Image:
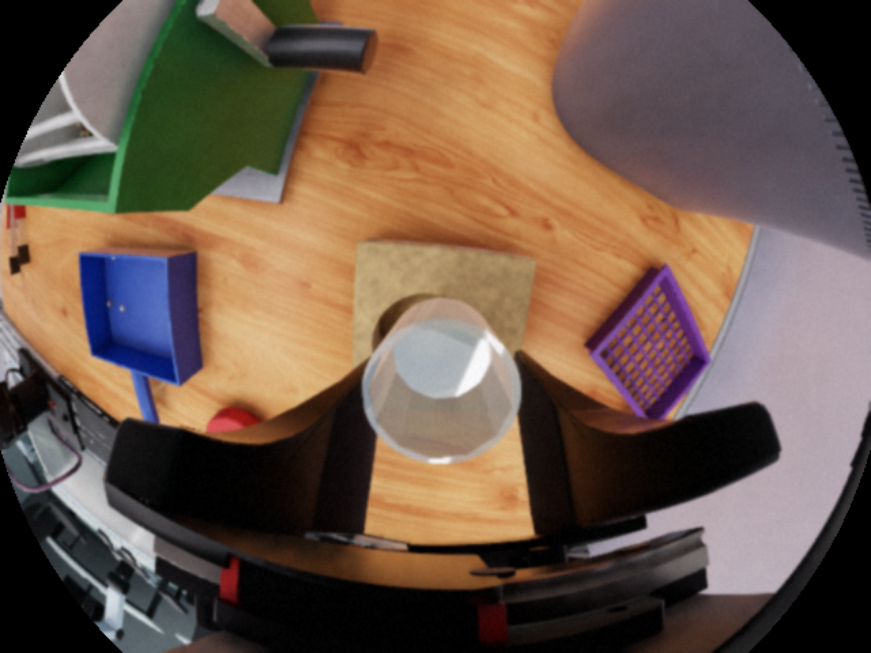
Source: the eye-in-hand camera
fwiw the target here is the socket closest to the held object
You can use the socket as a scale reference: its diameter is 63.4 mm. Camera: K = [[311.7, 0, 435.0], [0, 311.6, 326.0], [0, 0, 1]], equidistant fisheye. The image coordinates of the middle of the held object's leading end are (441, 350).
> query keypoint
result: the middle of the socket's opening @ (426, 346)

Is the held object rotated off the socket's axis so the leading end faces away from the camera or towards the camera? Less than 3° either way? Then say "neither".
away

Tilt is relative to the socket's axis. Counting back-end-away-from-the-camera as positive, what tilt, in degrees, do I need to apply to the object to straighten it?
7 degrees

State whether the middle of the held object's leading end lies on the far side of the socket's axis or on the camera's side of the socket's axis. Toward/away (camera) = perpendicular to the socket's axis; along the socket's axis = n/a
far side

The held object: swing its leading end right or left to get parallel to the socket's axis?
left

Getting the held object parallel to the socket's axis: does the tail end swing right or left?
right
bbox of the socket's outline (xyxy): [371, 293, 479, 394]
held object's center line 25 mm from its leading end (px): (441, 364)
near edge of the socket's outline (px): (416, 293)
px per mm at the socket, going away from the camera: 1.6
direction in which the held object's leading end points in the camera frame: [0.02, -0.20, 0.98]
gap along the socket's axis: 5.0 mm
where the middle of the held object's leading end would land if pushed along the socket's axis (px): (440, 347)
